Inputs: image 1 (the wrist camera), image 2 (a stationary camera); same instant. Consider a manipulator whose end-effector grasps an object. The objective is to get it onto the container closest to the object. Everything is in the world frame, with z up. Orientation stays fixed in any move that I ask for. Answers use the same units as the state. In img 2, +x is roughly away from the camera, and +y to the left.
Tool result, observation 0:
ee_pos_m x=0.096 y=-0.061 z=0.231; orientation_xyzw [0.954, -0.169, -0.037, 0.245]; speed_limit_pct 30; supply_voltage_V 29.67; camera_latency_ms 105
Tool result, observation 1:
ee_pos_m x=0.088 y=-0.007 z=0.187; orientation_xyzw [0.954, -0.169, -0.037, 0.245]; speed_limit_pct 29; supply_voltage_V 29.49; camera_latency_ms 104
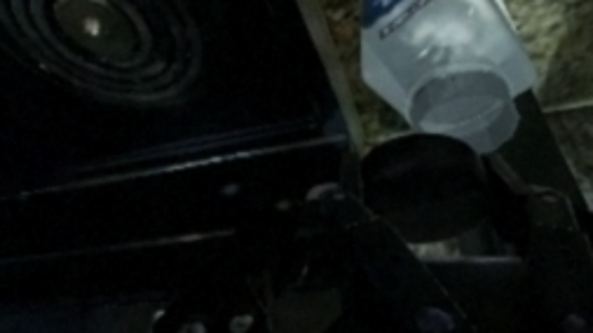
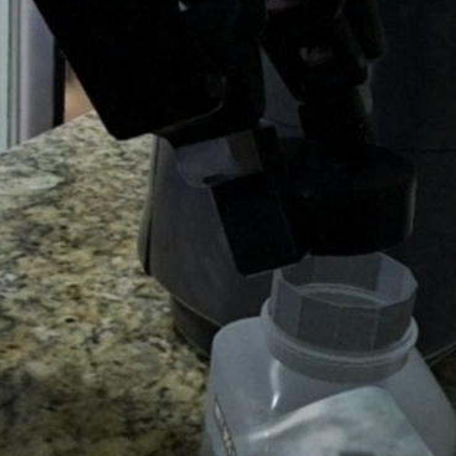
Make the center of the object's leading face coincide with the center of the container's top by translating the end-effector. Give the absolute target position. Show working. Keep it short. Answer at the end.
Now at x=0.088 y=-0.007 z=0.187
Move by x=0.025 y=-0.010 z=-0.027
x: 0.088 + 0.025 = 0.113
y: -0.007 - 0.010 = -0.017
z: 0.187 - 0.027 = 0.160
Final answer: x=0.113 y=-0.017 z=0.160
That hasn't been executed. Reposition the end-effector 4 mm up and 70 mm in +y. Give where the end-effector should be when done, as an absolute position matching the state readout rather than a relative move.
x=0.088 y=0.063 z=0.191
